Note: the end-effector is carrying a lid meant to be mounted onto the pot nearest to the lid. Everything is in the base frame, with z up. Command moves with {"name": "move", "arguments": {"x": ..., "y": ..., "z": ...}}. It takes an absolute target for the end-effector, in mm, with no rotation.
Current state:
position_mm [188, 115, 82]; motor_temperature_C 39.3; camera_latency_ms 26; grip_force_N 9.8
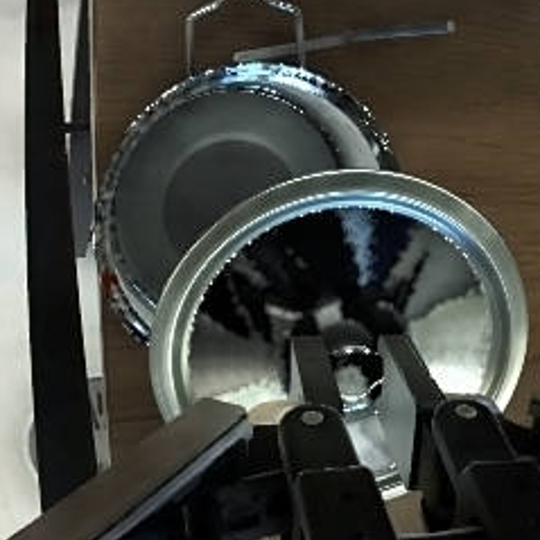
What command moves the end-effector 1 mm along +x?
{"name": "move", "arguments": {"x": 189, "y": 115, "z": 82}}

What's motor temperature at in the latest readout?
39.3 C
